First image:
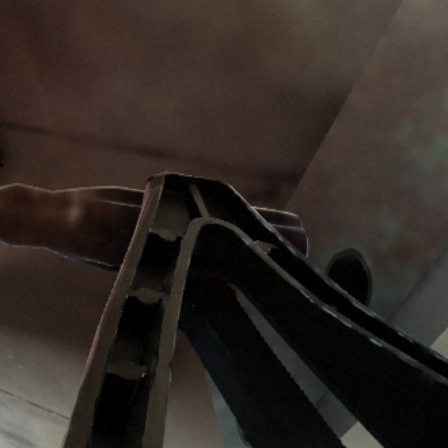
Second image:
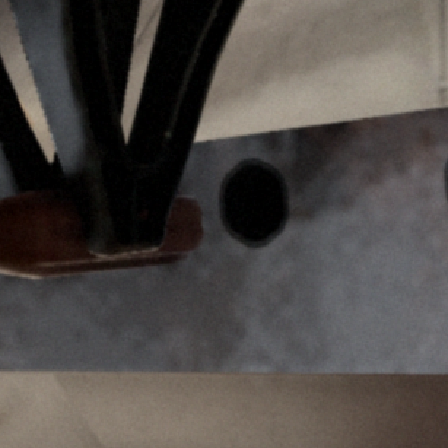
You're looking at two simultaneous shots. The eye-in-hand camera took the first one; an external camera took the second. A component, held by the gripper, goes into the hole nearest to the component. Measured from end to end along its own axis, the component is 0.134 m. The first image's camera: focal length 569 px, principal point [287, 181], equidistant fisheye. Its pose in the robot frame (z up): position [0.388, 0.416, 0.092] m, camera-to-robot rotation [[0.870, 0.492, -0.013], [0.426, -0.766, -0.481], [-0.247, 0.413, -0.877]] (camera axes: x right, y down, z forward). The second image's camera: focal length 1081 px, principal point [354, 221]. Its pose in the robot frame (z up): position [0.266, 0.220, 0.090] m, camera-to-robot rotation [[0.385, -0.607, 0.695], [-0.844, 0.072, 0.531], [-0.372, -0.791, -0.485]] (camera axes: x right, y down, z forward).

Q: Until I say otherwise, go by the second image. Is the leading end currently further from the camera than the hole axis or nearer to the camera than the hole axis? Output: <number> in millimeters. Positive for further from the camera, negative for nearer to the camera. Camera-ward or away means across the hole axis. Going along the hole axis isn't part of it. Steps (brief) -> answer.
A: The second image: leading end at [181, 224], hole at [253, 203]
The first image: leading end at [295, 251], hole at [345, 290]
Let g be the gap along the axis, d the offset away from the second image's camera, and s the offset downward in the second image
s ≈ 3.3 mm
In the second image it looks 13.6 mm out along the axis: 0.61 g + 0.79 d - 0.01 s = 13.6
In the first image it looks 9.9 mm out along the axis: 0.8 g - 0.44 d + 0.41 s = 9.9
Solving: g = 14.2 mm, d = 6.3 mm
Answer: 6.3
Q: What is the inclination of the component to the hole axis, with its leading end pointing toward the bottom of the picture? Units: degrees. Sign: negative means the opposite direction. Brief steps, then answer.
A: Leading end at [181, 224]
30 mm back along its center line: [62, 232]
If it were straight, that would be at [60, 233]
The difference has a component of 0.2 px toward the top of the picture
At about 6.1 px/mm, that's 0.2 / 6.1 = 0.0 mm
Its tail end leans asin(0.0 / 30) = 0° that way
Answer: 0
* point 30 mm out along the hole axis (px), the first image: [210, 278]
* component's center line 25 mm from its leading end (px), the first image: [170, 236]
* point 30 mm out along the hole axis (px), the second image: [147, 208]
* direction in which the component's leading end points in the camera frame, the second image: [0.51, -0.04, 0.86]
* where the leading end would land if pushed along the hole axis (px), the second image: [229, 221]
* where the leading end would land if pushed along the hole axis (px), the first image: [354, 258]
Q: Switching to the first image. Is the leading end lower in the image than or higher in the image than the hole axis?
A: higher
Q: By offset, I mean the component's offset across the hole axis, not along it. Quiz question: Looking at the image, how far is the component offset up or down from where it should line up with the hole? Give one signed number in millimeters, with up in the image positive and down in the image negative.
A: +6.8 mm
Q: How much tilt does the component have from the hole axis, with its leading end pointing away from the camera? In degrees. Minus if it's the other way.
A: -1
